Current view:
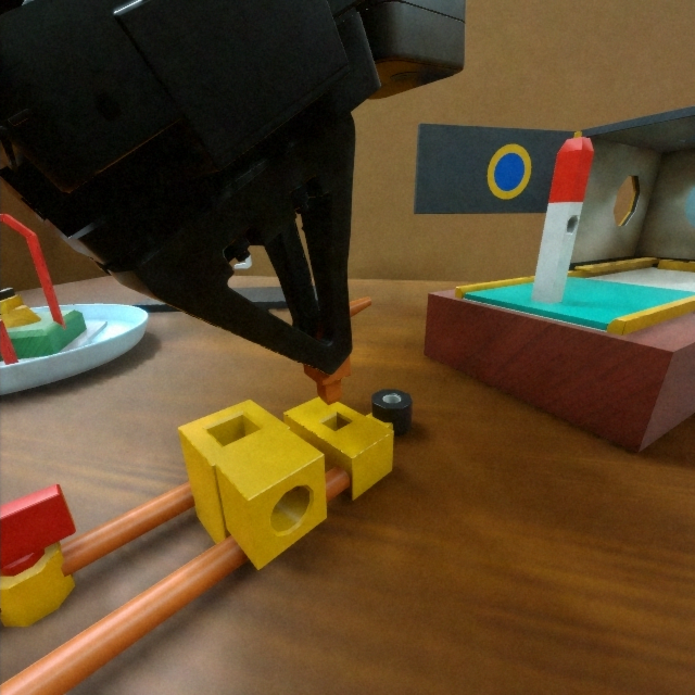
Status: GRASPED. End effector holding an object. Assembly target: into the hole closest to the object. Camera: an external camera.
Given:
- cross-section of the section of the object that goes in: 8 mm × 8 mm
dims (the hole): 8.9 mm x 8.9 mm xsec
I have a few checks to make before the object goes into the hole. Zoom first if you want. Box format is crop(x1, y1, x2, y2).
crop(270, 360, 380, 470)
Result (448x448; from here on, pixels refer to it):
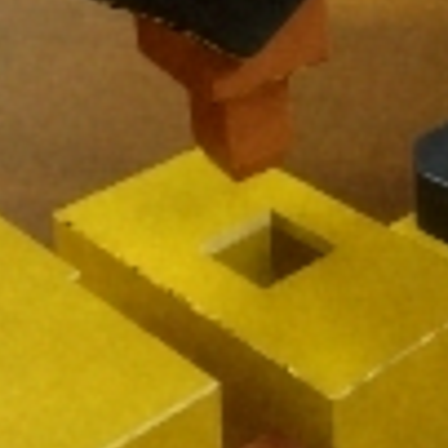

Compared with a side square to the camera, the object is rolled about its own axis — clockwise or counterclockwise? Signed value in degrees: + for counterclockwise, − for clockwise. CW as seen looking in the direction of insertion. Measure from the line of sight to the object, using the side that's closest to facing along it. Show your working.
Across its bottom, its midline runs from (219, 176) to (272, 152)
Square to the camera, that would run from (214, 168) to (277, 160)
So it's rolled about 28° counterclockwise
Answer: 28

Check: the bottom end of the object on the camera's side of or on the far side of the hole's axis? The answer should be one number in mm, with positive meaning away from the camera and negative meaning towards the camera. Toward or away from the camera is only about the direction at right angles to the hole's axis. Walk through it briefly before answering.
Bottom at (246, 164), hole at (267, 247)
Gap along the axis ≈ 6.1 mm
Pushed straight in, it lands at (247, 213)
Its miss has a component of 34.9 px away from the camera
Scale that way ≈ 5.08 px/mm
Offset = 34.9 / 5.08 = 6.9 mm
Answer: 6.9

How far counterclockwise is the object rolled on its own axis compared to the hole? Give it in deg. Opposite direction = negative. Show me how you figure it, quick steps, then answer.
Across its bottom, its midline runs from (219, 176) to (272, 152)
Matched to the hole, that would run from (222, 178) to (269, 150)
So it's rolled about 10° clockwise
Answer: -10
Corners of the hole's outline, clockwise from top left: (202, 247), (270, 212), (332, 247), (264, 285)
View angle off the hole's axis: 57°
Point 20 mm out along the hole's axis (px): (262, 74)
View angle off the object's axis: 57°
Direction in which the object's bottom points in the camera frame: [0.07, 0.91, 0.41]
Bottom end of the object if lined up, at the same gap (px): (266, 196)
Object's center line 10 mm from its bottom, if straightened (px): (243, 80)
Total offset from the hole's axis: 7.1 mm
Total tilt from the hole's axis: 5°
